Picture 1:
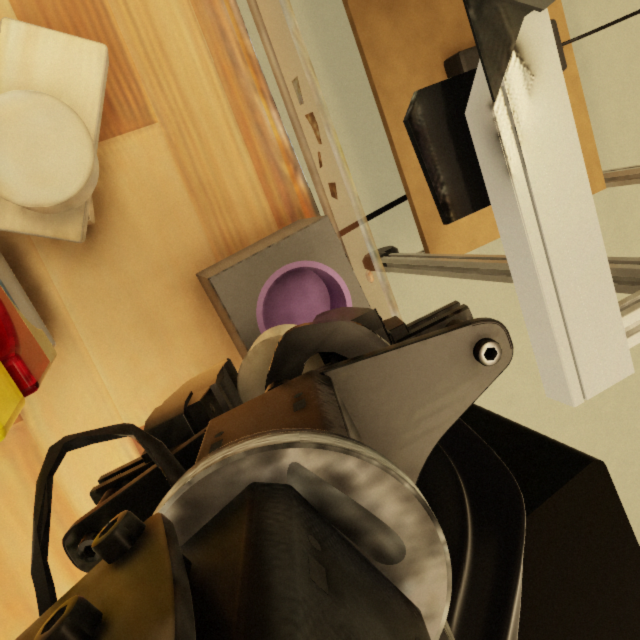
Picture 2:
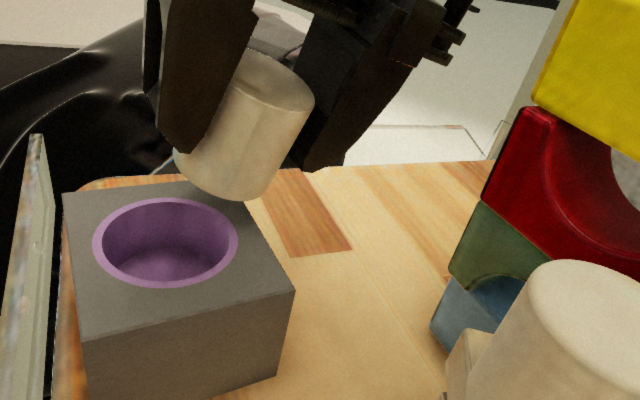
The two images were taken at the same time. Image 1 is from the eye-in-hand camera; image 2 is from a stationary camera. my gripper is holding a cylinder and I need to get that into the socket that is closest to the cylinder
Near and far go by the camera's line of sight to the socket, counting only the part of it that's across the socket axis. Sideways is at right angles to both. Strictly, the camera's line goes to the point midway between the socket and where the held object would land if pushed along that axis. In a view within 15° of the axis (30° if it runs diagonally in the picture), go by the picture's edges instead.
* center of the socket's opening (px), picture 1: (305, 311)
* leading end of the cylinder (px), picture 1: (288, 365)
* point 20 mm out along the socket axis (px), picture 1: (323, 317)
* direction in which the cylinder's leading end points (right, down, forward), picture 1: [-0.03, -0.09, 1.00]
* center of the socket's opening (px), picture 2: (168, 237)
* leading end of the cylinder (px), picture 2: (222, 167)
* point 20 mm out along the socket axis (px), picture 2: (169, 175)
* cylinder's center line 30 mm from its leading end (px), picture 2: (265, 77)
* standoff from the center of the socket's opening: 14.4 mm
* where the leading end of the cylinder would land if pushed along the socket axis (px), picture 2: (218, 207)
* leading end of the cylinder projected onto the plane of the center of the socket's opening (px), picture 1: (278, 357)

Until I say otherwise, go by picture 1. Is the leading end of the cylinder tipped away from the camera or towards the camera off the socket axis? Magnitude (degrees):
away, 16.0°

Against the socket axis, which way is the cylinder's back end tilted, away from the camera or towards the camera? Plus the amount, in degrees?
towards, 16.0°

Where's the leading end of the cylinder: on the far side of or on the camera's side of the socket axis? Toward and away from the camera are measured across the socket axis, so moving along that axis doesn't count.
camera's side
